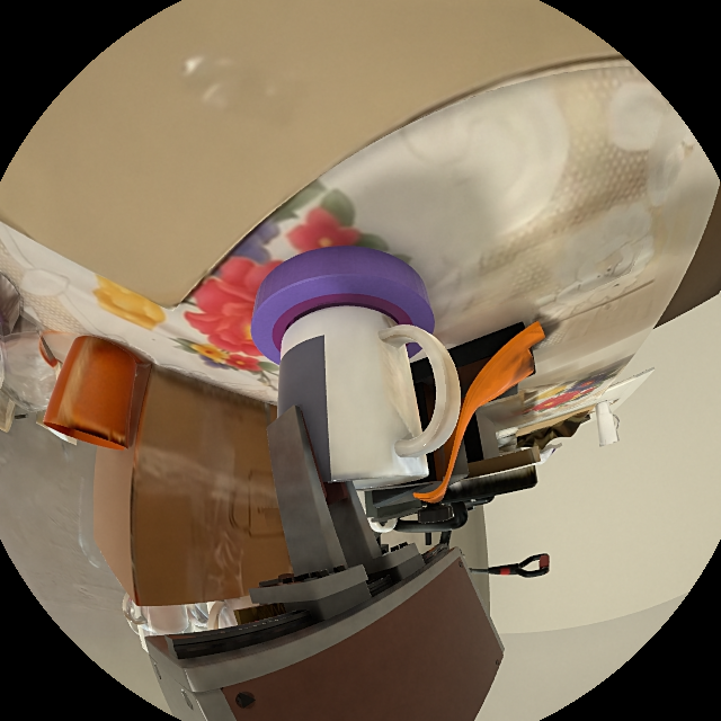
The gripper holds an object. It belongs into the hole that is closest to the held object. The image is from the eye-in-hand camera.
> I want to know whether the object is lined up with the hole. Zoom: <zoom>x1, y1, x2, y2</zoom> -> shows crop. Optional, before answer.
<zoom>240, 280, 550, 590</zoom>
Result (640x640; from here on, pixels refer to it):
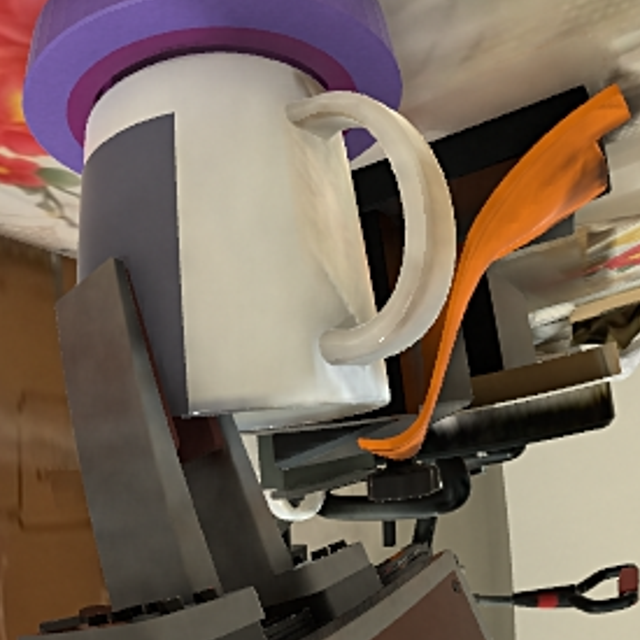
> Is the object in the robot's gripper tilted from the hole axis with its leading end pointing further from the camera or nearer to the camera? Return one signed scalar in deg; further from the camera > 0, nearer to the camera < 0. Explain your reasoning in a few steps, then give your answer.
If it were straight, the object would be seen about 59° from end-on
It's seen about 56° from end-on
Its back end leans 59 - 56 = 3° nearer to the camera, so its leading end points further from the camera
So: 3
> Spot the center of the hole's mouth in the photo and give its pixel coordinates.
(213, 123)
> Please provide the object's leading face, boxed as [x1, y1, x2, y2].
[95, 49, 326, 180]
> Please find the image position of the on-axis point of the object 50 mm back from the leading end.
(223, 271)
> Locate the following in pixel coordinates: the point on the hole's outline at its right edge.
(334, 118)
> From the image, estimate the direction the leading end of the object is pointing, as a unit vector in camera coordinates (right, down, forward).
[-0.09, -0.87, 0.49]
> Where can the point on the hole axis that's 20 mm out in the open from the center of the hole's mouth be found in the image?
(215, 177)
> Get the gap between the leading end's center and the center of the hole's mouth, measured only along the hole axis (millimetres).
3.1 mm
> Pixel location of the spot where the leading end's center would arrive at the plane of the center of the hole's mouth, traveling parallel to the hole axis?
(211, 117)
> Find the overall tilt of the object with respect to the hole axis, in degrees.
3 deg
